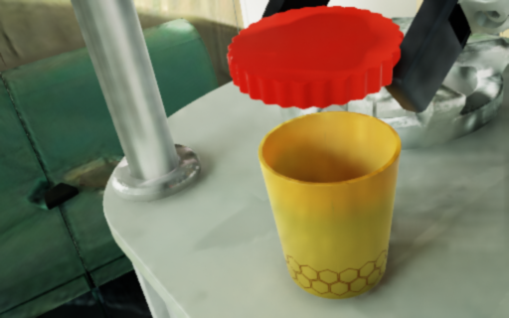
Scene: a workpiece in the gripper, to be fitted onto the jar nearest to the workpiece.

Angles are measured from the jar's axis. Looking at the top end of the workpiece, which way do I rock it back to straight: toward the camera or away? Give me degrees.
Away from the camera, 6°

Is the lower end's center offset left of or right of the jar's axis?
left

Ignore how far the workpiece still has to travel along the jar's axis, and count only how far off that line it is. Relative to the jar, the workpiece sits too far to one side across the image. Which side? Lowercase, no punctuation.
left

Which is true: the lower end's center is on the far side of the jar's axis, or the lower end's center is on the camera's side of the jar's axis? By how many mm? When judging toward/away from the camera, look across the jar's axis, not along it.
2.6 mm to the far side

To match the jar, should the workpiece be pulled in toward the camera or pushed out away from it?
Pulled in

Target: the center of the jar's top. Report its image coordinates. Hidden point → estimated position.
(327, 143)

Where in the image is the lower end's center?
(314, 63)

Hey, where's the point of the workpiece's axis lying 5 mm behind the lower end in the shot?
(313, 47)

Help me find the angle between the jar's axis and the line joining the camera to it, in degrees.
59

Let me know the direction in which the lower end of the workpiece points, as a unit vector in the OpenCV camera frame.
[0.13, 0.78, 0.62]

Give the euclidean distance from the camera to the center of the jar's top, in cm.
15.5 cm

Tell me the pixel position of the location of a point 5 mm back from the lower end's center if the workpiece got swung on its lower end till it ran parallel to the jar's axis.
(313, 47)

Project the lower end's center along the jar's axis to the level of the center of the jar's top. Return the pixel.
(320, 139)
